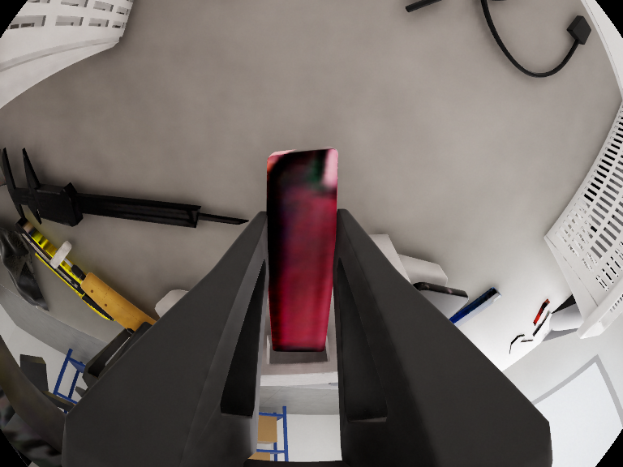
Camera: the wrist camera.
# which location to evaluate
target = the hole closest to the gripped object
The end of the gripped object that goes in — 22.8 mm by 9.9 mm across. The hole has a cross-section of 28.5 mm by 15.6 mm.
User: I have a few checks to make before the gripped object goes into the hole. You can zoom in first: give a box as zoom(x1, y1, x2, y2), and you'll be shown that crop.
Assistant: zoom(220, 160, 440, 380)
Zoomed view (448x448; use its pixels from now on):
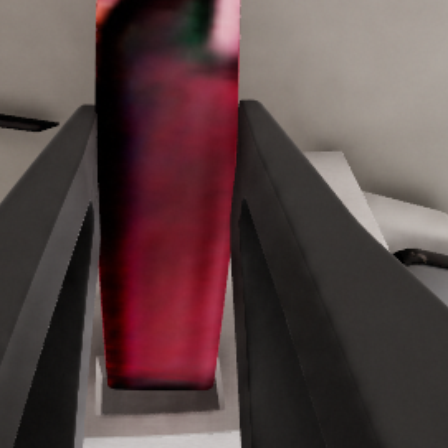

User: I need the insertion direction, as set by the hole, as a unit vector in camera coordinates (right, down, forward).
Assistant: [-0.02, 0.80, 0.61]

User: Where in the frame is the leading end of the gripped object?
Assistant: (160,375)

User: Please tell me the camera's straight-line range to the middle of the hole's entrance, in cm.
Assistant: 12.0 cm

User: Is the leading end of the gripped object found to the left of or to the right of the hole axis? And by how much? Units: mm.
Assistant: Right, 0.5 mm

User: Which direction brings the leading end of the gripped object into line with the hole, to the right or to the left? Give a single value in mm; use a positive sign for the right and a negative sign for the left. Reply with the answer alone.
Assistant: -0.5

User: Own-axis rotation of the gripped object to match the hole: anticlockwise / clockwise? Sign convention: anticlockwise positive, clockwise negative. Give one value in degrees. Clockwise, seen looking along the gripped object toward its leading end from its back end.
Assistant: 3

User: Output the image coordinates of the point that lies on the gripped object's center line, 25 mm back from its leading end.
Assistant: (160,290)

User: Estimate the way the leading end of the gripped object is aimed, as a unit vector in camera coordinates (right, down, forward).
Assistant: [-0.03, 0.92, 0.40]

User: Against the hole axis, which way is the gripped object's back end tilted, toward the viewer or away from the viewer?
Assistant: Away

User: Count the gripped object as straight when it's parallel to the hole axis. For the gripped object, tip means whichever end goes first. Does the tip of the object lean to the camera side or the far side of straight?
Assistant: It leans to the camera side, by 14°.

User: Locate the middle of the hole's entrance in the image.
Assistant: (158,383)

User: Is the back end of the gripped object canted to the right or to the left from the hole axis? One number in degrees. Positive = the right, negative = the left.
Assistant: 2

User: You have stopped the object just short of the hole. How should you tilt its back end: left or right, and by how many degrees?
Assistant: Left, 2°

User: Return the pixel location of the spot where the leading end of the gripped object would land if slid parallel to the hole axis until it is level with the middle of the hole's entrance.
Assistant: (160,382)

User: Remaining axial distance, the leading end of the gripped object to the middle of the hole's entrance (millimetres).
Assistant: 3.3 mm
